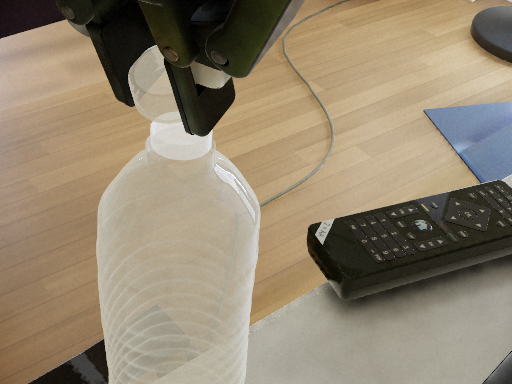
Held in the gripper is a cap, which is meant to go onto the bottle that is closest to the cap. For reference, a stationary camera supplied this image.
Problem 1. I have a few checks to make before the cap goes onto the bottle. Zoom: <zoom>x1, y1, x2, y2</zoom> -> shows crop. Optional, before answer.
<zoom>110, 50, 250, 190</zoom>
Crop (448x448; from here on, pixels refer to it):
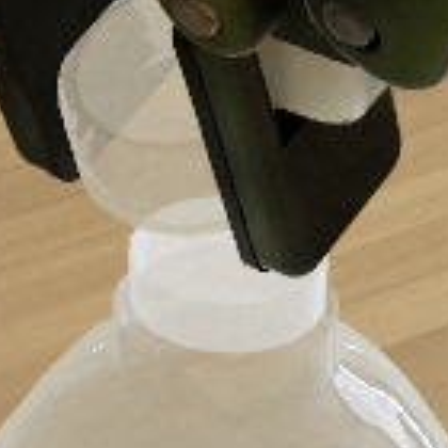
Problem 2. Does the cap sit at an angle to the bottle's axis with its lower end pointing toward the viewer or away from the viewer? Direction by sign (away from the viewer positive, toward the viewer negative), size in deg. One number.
18
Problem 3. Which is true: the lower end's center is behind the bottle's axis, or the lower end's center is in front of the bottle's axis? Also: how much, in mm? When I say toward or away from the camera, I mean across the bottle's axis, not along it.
2.3 mm behind
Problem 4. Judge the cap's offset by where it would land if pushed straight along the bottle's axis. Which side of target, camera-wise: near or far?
Far.
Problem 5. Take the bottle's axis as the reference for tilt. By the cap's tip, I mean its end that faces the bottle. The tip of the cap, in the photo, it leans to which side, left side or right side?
right
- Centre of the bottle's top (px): (228, 247)
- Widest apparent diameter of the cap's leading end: 259 px
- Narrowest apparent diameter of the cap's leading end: 191 px
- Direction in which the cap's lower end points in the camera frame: [0.12, 0.55, 0.83]
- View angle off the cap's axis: 43°
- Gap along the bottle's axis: 12.8 mm
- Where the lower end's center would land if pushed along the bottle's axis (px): (203, 235)
